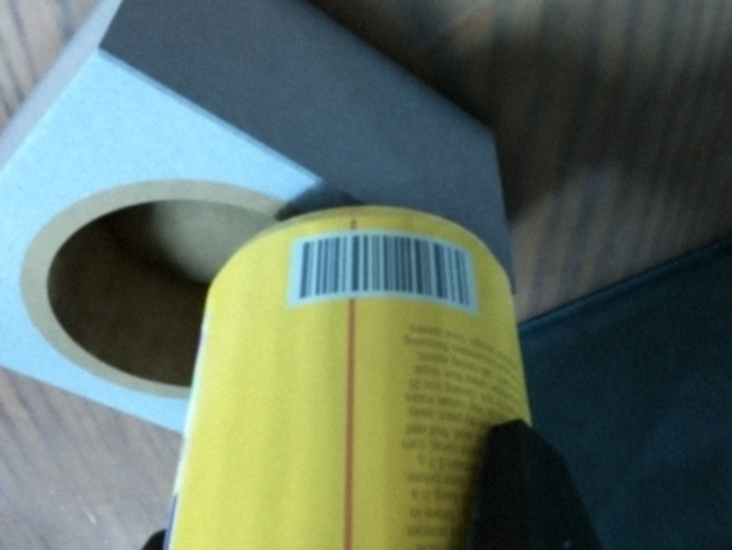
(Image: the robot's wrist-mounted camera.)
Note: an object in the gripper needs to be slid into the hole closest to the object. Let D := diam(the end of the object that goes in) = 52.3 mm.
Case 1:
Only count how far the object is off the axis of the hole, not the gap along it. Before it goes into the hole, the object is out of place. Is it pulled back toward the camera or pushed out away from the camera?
Pulled back
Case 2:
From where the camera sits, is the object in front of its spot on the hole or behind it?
in front
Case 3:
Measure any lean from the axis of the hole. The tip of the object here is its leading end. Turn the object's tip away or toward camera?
away
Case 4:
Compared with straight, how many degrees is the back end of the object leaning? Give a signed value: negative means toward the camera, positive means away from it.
+8°
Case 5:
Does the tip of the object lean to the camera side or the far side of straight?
It leans to the camera side, by 8°.
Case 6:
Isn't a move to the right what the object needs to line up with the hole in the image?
No
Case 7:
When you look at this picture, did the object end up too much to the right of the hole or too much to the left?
right
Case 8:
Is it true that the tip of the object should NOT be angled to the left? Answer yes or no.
yes
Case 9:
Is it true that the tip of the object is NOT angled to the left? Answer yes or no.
no
